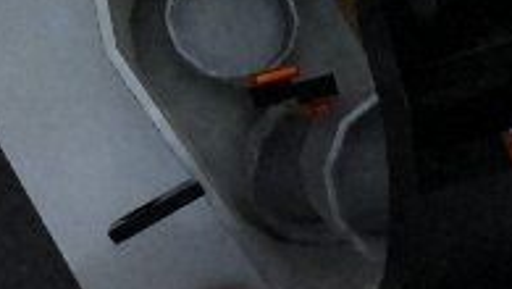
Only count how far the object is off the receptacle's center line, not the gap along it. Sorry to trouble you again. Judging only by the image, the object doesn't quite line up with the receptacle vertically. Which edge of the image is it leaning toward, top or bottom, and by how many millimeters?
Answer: Top, 10.9 mm
